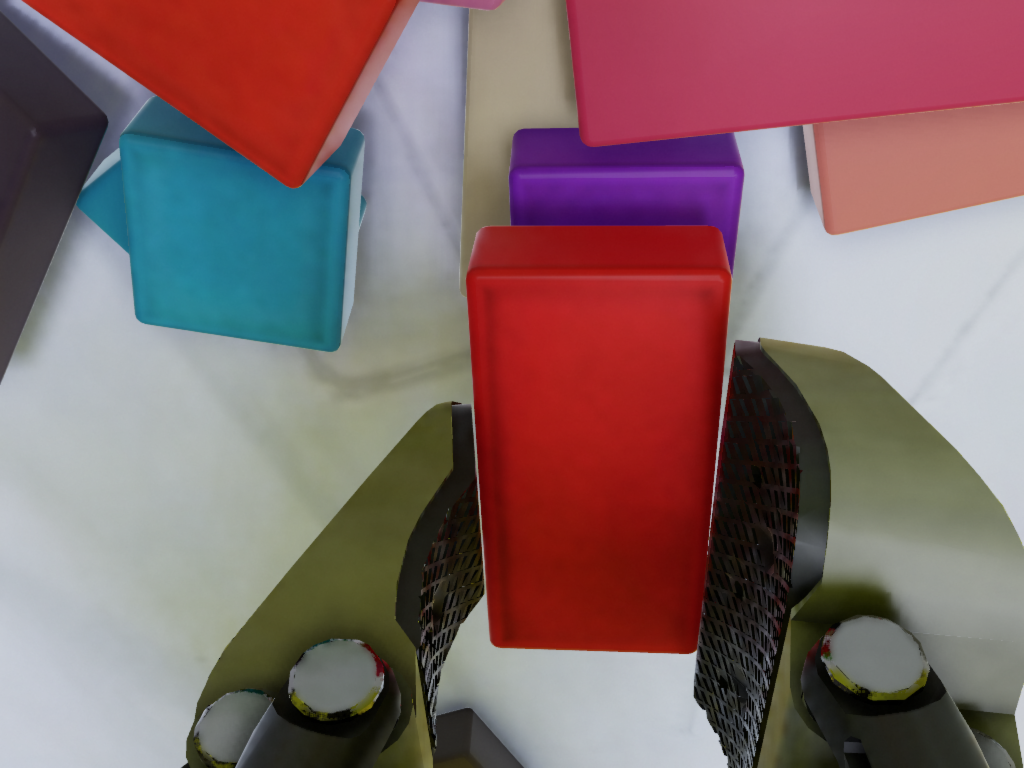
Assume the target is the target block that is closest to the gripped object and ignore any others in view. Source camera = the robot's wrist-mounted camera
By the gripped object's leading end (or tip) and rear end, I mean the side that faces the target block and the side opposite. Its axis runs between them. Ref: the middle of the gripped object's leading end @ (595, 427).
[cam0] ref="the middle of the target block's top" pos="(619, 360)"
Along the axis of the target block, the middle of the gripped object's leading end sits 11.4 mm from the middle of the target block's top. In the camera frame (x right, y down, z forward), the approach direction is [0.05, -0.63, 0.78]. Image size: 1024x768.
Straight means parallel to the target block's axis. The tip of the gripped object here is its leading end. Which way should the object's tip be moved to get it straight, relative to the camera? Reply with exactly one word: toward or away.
toward
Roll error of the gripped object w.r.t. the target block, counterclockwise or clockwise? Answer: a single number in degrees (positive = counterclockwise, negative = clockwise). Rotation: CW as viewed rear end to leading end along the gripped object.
0
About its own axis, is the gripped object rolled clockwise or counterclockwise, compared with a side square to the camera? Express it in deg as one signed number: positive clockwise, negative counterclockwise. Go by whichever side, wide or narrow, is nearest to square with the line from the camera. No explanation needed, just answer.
0
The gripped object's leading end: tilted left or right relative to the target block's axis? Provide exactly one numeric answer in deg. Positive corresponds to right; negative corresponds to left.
1
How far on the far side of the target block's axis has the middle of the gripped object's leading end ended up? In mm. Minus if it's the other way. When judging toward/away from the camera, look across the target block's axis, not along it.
2.4
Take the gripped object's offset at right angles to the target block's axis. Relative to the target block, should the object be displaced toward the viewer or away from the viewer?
Toward the viewer
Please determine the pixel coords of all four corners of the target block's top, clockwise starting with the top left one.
(505, 168), (749, 165), (708, 511), (520, 509)
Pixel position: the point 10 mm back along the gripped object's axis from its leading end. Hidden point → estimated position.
(595, 473)
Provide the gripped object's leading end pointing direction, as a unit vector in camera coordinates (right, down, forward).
[0.07, -0.54, 0.84]
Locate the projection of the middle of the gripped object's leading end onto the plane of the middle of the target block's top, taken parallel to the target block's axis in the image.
(594, 374)
